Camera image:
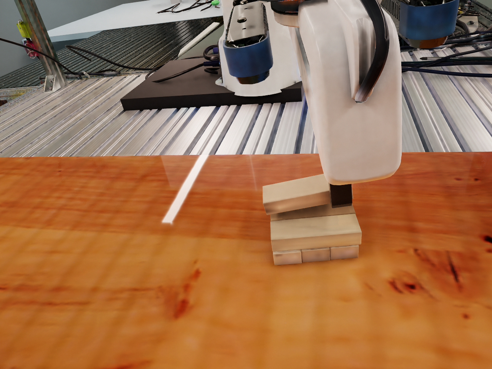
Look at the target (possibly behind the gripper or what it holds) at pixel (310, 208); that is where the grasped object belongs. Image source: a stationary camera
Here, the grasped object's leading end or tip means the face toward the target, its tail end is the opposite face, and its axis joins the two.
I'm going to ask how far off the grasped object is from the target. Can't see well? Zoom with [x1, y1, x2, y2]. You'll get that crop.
[220, 90, 390, 260]
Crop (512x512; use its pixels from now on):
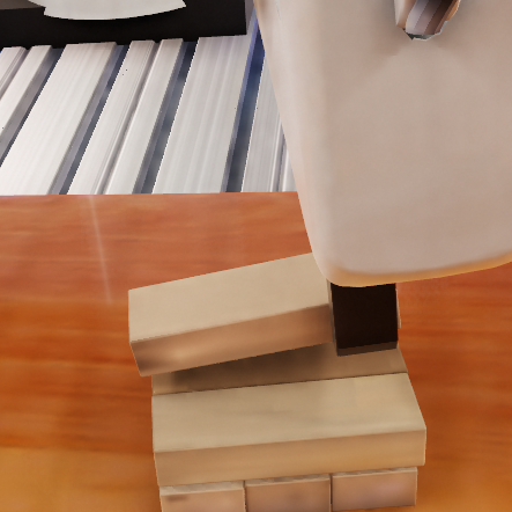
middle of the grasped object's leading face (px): (263, 327)
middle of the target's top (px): (273, 357)
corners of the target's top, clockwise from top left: (149, 343), (391, 320), (409, 371), (151, 395)
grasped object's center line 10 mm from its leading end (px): (257, 301)
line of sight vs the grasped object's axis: 49°
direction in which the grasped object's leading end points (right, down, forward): [0.27, 0.76, 0.59]
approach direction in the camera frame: [0.14, 0.82, 0.56]
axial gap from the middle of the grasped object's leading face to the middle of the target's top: 14.1 mm
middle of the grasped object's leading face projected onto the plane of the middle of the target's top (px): (265, 364)
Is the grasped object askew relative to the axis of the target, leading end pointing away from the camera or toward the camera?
away
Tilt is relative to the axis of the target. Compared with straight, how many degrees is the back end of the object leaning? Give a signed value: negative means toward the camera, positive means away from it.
-4°
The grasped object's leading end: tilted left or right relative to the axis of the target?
right
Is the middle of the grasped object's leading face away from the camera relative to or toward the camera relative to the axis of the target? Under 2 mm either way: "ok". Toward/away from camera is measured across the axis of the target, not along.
toward
